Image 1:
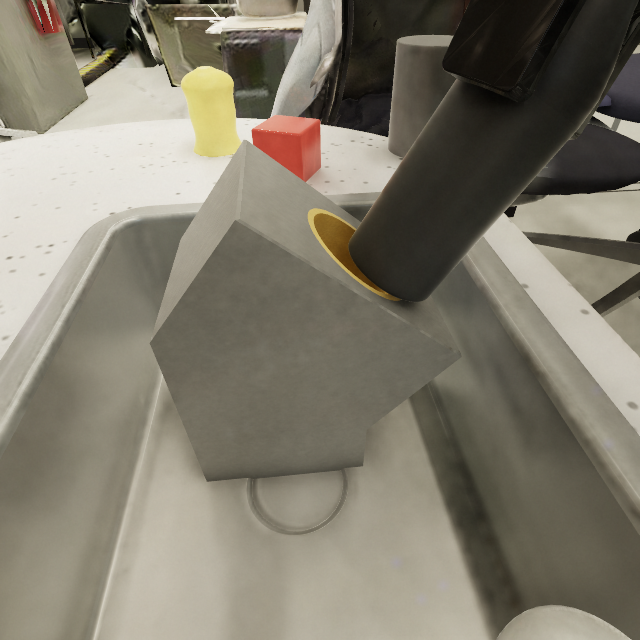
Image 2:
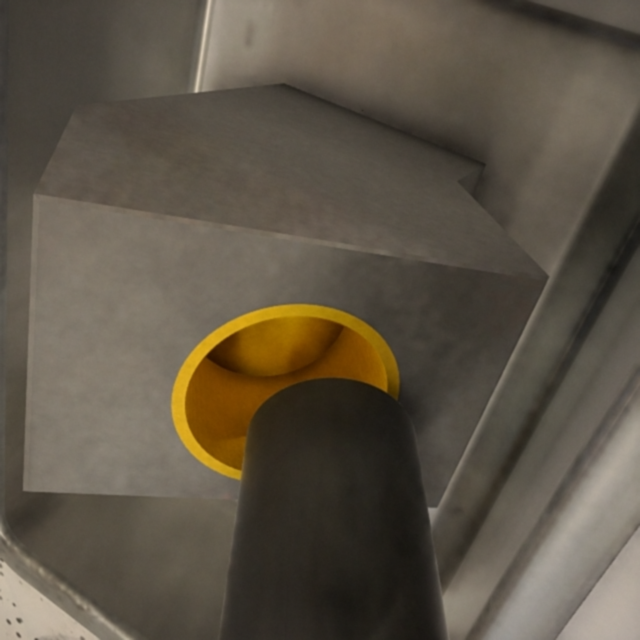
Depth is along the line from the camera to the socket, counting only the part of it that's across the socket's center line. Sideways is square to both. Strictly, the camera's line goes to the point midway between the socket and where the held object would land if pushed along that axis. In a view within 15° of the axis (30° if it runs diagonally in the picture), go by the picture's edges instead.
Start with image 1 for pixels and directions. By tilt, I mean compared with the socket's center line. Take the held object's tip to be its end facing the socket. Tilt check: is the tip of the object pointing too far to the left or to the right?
right
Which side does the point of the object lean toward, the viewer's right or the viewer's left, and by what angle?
The viewer's right, 7°
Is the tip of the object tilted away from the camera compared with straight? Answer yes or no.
yes
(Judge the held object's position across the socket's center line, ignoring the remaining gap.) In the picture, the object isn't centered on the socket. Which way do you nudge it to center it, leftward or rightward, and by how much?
Leftward, 11.0 mm
